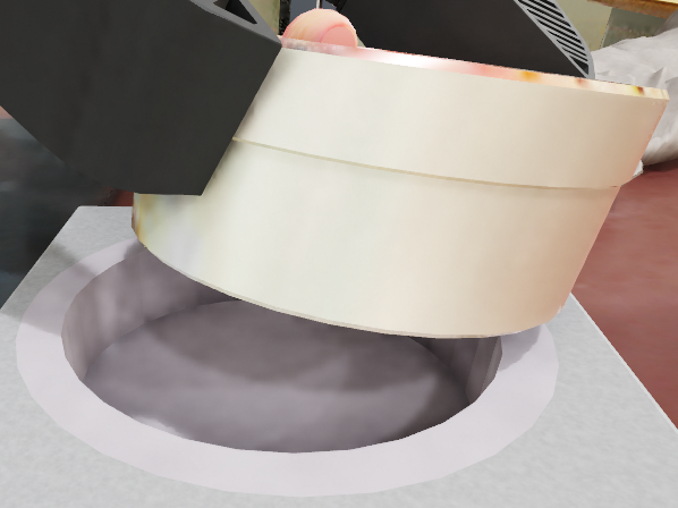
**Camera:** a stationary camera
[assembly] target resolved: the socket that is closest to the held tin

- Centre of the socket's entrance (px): (271, 311)
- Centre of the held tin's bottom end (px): (335, 247)
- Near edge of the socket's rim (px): (248, 450)
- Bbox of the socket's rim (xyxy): [63, 231, 500, 452]
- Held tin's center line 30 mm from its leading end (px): (381, 69)
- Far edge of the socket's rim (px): (285, 231)
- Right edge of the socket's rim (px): (498, 326)
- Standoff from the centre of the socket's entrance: 8.9 mm
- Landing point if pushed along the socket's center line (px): (330, 290)
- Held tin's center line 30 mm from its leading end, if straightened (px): (356, 70)
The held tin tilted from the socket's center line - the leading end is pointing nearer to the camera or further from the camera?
Nearer
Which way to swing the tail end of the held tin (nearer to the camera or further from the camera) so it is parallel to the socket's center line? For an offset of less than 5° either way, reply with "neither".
Nearer
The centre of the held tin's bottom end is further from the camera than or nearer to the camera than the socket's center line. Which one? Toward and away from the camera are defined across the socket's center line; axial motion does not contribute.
Further
